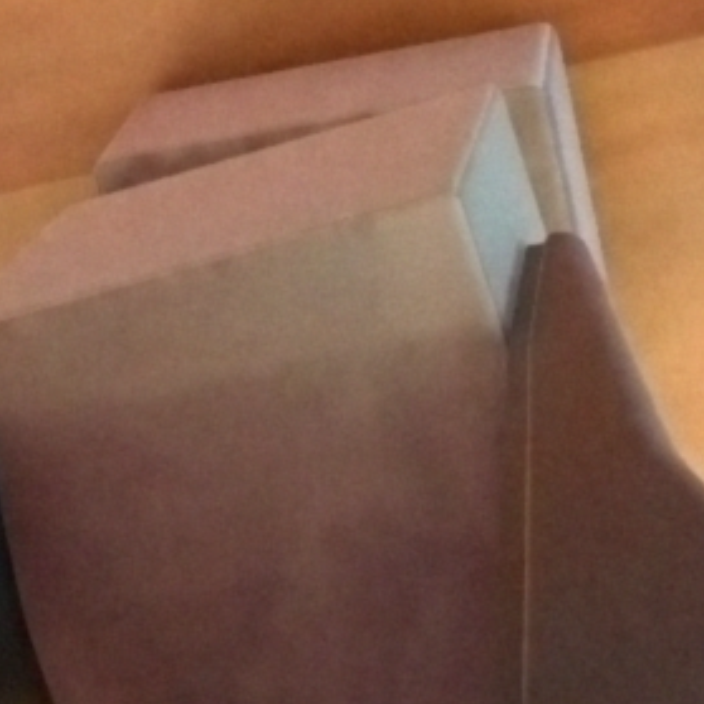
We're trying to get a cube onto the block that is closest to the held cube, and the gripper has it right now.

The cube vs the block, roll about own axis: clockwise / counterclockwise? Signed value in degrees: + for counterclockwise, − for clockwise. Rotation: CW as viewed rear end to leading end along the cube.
+6.1
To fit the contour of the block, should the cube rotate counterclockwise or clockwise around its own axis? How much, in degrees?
6.1° clockwise
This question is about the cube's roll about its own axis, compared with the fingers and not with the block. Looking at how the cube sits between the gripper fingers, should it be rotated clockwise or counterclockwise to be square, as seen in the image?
Clockwise
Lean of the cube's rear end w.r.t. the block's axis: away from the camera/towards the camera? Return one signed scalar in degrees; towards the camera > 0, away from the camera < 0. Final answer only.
+5.4
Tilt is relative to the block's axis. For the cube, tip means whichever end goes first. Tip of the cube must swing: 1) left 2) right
1
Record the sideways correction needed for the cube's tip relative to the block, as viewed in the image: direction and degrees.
Left, 2.3°
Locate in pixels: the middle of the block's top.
(358, 329)
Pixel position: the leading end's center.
(344, 355)
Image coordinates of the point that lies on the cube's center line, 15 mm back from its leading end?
(309, 434)
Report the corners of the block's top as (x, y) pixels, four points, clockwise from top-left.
(84, 161), (549, 78), (634, 497), (188, 553)
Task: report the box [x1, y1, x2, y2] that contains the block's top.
[84, 78, 634, 553]
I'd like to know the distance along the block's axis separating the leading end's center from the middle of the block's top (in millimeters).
4.1
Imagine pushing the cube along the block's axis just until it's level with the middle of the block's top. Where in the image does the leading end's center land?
(351, 331)
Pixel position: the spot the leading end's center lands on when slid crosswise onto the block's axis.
(351, 353)
